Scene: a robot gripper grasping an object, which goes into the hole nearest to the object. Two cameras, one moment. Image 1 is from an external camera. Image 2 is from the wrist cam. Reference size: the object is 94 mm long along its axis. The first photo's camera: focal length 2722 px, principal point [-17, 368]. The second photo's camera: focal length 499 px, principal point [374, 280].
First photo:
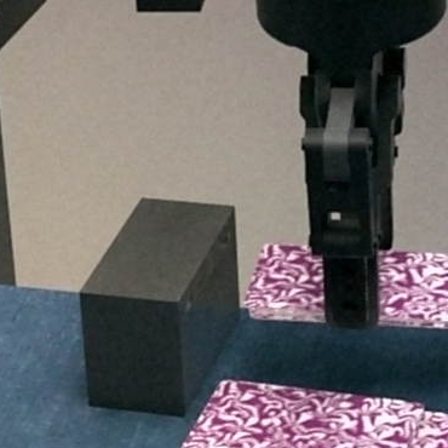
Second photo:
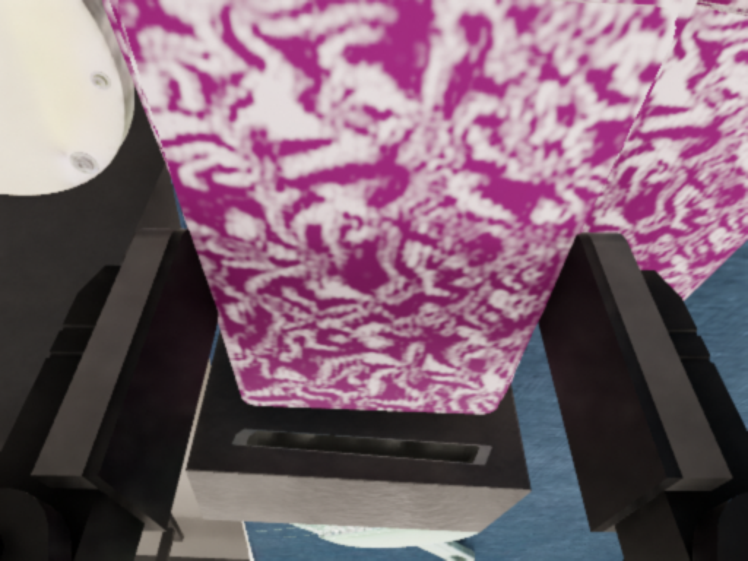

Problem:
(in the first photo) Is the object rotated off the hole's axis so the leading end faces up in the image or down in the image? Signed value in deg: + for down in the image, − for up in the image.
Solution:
3
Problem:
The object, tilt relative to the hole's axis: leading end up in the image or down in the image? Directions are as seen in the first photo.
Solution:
Down
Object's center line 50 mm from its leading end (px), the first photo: [370, 285]
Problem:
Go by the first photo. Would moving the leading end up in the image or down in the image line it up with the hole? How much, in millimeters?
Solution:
Up, 2 mm
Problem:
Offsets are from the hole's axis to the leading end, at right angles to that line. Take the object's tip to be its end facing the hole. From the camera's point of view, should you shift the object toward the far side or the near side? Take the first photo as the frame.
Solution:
The near side
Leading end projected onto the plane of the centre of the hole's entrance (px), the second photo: [365, 437]
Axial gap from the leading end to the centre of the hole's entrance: 19 mm
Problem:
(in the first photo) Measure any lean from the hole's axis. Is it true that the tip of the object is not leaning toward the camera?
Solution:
No
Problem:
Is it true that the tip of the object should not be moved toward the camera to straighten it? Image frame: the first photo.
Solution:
Yes
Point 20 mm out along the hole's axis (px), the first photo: [253, 274]
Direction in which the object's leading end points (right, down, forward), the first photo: [-0.98, -0.06, 0.21]
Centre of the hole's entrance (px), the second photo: [367, 447]
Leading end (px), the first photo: [251, 278]
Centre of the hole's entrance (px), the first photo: [208, 270]
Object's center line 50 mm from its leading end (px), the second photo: [382, 252]
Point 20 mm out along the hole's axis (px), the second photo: [379, 413]
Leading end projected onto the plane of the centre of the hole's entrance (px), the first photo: [208, 274]
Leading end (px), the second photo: [376, 405]
